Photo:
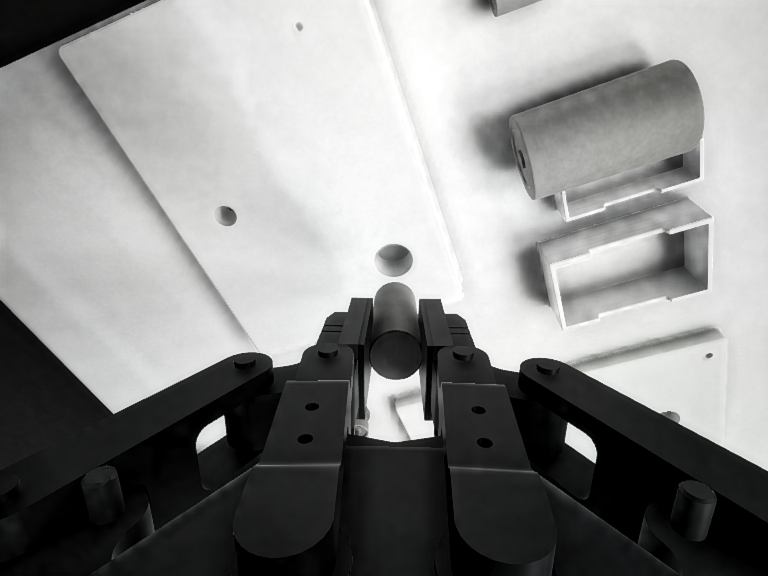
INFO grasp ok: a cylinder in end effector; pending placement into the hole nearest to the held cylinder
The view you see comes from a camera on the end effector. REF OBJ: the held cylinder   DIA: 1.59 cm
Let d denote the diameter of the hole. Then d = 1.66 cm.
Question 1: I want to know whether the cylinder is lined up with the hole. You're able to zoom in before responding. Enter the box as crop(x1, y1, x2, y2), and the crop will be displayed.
crop(260, 170, 530, 440)
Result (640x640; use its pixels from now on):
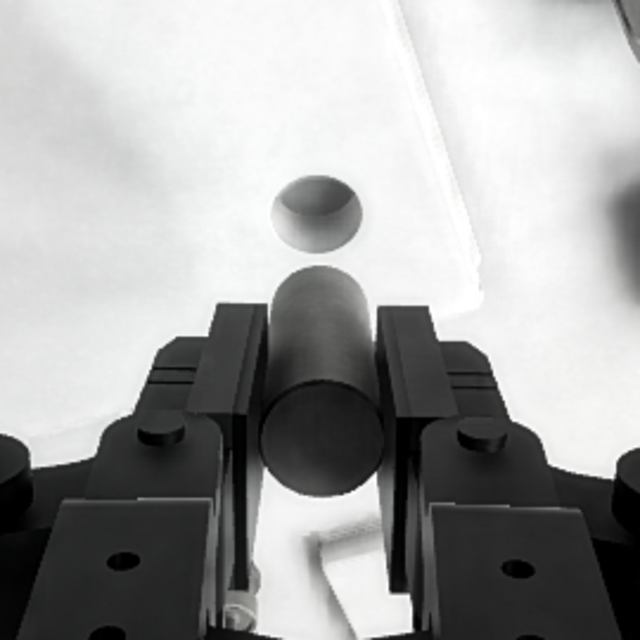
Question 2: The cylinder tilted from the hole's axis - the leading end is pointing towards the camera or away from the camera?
away
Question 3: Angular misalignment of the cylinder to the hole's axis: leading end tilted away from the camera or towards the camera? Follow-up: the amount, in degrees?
away, 17°
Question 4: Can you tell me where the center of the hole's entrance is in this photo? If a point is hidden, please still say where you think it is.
(316, 215)
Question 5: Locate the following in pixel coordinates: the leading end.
(319, 311)
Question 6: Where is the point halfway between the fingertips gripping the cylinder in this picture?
(321, 390)
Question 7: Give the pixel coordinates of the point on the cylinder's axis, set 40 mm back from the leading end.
(321, 411)
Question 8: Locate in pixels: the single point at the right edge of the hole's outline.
(362, 213)
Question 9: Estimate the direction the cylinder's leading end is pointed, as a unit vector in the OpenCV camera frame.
[0.01, -0.30, 0.95]
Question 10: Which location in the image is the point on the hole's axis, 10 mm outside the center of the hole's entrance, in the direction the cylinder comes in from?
(317, 244)
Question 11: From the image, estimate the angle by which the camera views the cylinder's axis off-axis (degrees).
19°
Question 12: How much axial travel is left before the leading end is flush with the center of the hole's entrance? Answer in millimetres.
30 mm
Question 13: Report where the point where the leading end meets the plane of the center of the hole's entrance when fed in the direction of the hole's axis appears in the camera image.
(315, 215)
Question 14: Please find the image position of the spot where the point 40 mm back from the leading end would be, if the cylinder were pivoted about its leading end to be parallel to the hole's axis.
(326, 485)
